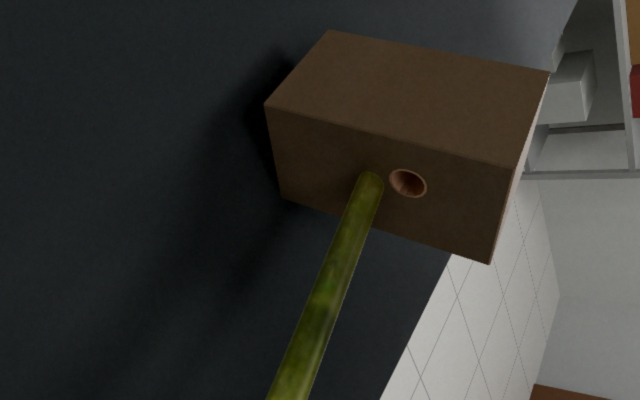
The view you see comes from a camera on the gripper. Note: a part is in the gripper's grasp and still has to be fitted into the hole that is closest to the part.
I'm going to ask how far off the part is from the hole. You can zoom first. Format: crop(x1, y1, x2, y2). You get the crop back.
crop(300, 110, 480, 290)
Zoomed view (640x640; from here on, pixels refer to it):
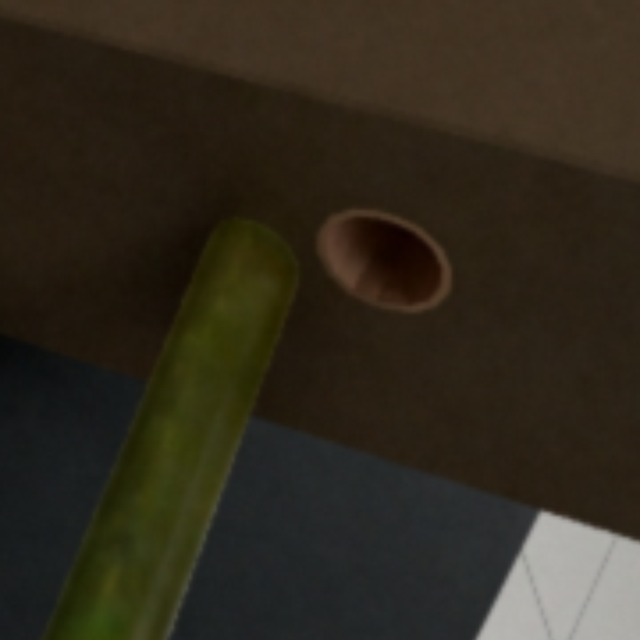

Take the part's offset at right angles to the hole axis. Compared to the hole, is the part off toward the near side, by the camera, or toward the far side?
Toward the far side, 5.0 mm.

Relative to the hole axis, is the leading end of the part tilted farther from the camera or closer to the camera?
farther

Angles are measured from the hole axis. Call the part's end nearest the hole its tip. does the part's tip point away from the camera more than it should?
yes

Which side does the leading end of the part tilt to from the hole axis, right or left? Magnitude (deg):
left, 5°

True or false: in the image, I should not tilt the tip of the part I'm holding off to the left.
True

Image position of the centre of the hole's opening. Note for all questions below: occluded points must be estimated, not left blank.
[383, 261]

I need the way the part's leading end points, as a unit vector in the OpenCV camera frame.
[0.36, -0.69, 0.63]

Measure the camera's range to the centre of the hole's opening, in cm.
13.6 cm

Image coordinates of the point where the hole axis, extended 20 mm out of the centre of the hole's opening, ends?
[275, 467]

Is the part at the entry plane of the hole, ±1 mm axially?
yes

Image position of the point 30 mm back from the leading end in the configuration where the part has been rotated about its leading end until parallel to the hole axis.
[76, 560]

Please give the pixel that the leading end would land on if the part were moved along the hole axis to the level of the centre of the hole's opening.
[260, 246]
